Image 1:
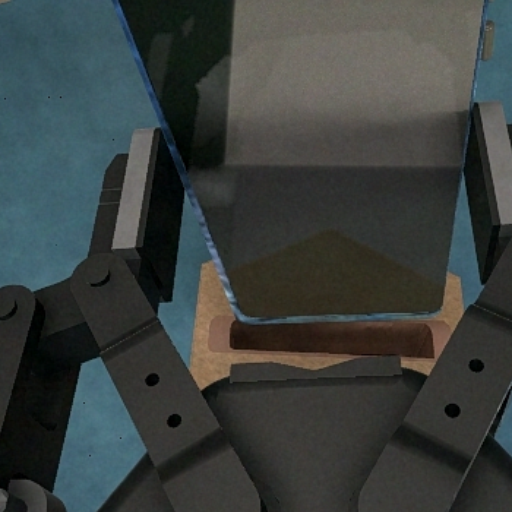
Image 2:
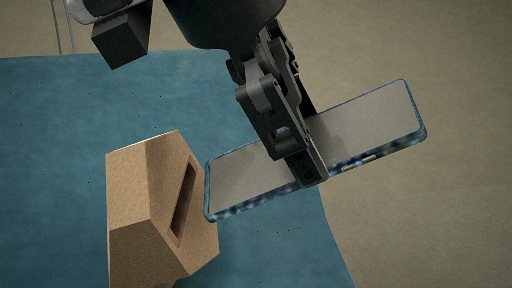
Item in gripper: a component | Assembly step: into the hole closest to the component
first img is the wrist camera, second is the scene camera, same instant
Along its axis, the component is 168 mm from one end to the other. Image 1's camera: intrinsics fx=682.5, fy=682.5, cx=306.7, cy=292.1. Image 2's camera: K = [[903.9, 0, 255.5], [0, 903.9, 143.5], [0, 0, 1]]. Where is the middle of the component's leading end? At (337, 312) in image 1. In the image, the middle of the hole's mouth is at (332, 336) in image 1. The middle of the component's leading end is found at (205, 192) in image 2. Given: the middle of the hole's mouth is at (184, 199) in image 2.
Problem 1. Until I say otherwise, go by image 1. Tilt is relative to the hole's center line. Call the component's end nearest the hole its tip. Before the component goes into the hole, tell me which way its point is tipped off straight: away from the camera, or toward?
Away
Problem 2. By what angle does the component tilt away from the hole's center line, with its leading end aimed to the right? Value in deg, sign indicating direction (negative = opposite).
9
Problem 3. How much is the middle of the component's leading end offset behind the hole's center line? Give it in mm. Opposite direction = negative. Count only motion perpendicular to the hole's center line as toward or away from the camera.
-0.6
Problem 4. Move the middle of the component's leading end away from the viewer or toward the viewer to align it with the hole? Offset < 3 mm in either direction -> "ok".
ok
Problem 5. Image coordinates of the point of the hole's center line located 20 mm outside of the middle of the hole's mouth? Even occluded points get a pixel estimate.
(337, 309)
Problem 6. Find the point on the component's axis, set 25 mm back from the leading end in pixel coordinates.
(332, 273)
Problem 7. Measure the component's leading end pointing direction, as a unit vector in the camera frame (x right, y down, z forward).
[0.10, 0.52, 0.85]
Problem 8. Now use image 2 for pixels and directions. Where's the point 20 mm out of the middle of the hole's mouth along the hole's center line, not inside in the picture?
(207, 192)
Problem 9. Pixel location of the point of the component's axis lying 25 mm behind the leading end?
(235, 180)
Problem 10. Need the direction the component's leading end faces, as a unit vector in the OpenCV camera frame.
[-0.90, 0.38, 0.23]
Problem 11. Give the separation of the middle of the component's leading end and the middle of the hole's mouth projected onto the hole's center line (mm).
18.9
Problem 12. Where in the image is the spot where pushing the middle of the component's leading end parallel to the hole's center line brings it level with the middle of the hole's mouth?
(183, 199)
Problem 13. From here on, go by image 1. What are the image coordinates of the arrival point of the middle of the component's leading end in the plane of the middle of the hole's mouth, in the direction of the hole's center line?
(332, 337)
